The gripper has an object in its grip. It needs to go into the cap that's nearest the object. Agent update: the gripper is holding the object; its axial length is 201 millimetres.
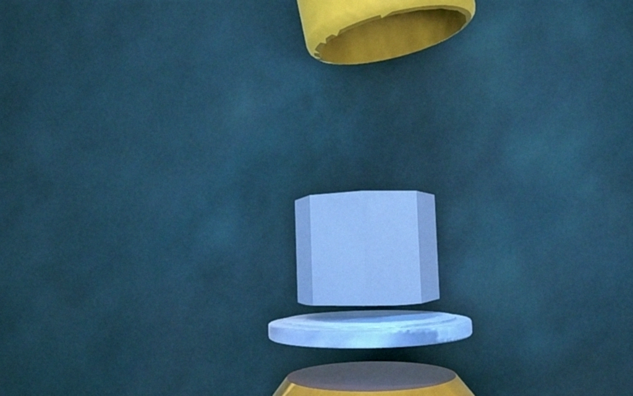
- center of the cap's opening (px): [392, 38]
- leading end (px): [363, 197]
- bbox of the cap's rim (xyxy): [319, 7, 466, 63]
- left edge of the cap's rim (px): [319, 55]
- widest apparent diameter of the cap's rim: 151 px
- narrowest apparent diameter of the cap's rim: 41 px
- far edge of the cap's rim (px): [393, 57]
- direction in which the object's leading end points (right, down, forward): [-0.03, -1.00, 0.09]
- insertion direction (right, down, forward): [-0.20, -0.98, 0.07]
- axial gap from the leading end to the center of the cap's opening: 25 mm
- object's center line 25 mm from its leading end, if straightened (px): [394, 341]
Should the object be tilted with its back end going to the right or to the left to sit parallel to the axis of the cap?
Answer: right
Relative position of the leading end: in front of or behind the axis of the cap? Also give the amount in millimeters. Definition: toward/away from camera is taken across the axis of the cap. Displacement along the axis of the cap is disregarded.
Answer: behind, 2 mm
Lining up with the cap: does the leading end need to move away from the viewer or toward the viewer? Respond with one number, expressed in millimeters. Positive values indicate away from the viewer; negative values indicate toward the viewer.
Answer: -2
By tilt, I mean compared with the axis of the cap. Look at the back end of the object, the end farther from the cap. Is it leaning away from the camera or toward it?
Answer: Toward it
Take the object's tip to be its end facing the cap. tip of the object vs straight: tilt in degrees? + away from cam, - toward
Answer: +2.5°
